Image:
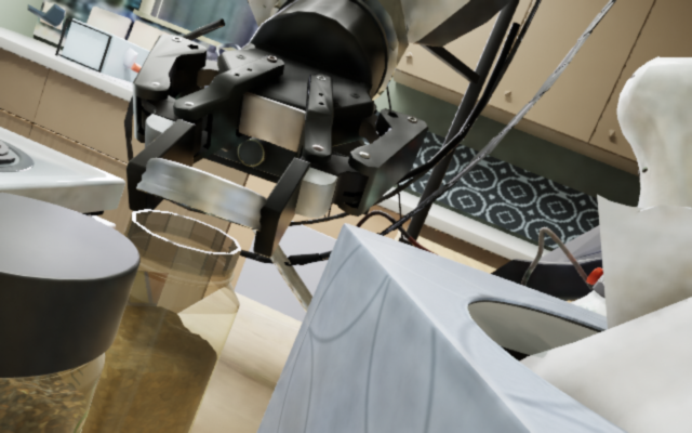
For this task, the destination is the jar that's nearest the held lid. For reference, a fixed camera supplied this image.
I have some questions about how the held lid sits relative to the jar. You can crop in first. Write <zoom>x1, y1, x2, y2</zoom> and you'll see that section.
<zoom>90, 100, 320, 330</zoom>
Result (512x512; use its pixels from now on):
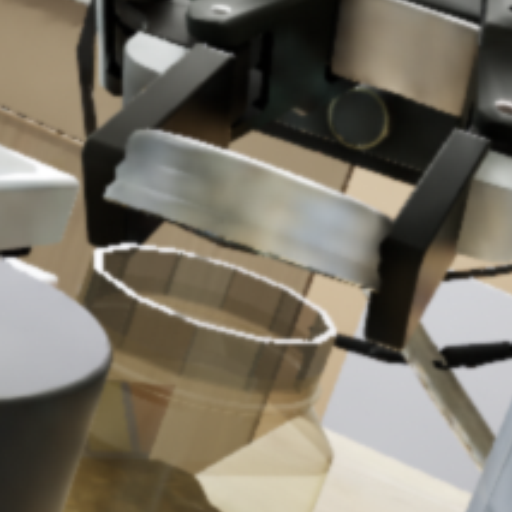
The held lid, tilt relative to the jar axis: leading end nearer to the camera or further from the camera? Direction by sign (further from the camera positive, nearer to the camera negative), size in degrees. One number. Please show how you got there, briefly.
If it were straight, the held lid would be seen about 77° from end-on
It's seen about 91° from end-on
Its upper end leans 91 - 77 = 14° further from the camera, so its leading end points nearer to the camera
Answer: -14
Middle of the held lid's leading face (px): (246, 248)
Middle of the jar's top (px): (218, 291)
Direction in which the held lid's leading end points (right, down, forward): [-0.32, 0.94, -0.10]
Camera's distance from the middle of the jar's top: 18.0 cm
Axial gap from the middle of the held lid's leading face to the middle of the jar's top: 7.7 mm
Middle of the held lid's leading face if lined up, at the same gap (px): (235, 246)
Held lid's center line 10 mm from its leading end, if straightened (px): (268, 188)
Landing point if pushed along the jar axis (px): (230, 293)
